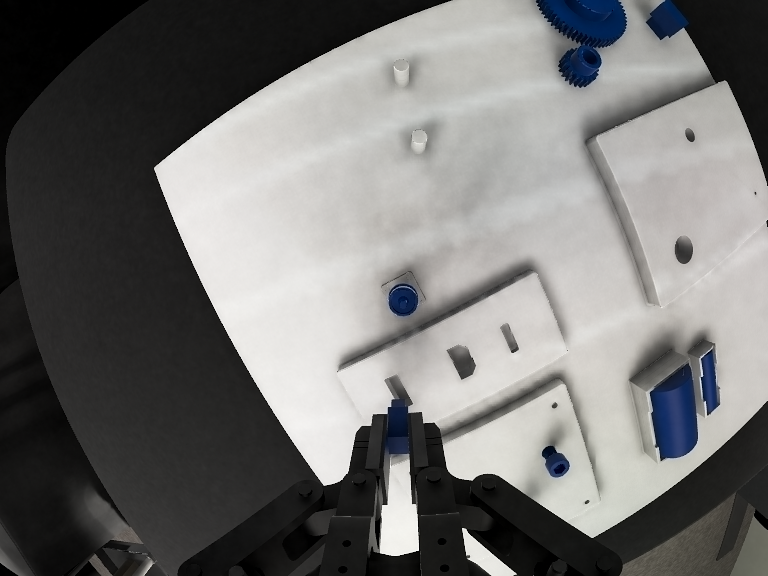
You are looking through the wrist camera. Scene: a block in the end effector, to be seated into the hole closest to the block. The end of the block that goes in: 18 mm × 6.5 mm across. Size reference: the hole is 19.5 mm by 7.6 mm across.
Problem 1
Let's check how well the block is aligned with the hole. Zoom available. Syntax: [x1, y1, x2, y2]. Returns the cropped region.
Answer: [340, 360, 450, 470]
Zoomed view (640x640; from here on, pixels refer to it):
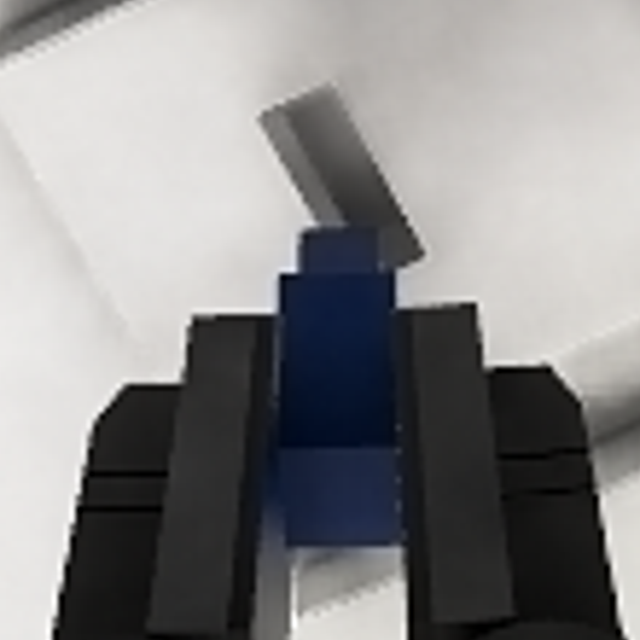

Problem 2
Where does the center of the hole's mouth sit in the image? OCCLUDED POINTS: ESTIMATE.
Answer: (342, 187)

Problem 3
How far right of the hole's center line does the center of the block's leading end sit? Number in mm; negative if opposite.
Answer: 1

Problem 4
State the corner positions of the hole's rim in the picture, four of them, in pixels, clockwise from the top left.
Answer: (254, 115), (330, 80), (427, 256), (353, 289)

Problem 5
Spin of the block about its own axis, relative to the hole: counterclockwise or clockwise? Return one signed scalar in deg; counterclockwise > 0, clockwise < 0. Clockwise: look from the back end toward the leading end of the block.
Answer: -24.7

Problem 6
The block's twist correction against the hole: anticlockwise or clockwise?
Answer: The twist correction is anticlockwise.

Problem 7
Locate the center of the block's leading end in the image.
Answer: (342, 318)

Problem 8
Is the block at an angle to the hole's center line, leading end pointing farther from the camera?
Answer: no

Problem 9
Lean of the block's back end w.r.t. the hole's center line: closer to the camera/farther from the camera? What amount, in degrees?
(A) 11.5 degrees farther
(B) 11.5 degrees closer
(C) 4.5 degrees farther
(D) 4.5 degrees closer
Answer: C

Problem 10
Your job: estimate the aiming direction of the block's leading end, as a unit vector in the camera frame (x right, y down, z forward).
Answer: [0.04, -0.20, 0.98]

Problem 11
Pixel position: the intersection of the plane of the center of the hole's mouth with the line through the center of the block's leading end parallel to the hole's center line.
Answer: (345, 246)

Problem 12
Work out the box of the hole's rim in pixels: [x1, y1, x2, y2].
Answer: [254, 80, 427, 289]

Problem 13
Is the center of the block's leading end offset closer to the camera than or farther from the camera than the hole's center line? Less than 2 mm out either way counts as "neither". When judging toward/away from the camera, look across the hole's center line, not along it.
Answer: farther

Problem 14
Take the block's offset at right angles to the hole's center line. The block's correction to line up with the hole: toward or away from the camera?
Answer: Toward

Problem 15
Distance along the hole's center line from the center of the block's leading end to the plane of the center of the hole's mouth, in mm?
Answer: 15 mm

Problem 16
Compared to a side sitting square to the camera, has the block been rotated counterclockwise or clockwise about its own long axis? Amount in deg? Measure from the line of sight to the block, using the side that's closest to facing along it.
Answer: 2.8 degrees counterclockwise

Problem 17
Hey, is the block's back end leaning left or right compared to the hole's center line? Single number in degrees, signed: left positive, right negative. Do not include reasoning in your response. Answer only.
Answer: -0.8

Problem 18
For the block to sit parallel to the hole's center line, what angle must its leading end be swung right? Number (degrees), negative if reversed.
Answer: 0.8

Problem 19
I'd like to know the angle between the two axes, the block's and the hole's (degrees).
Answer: 4.6
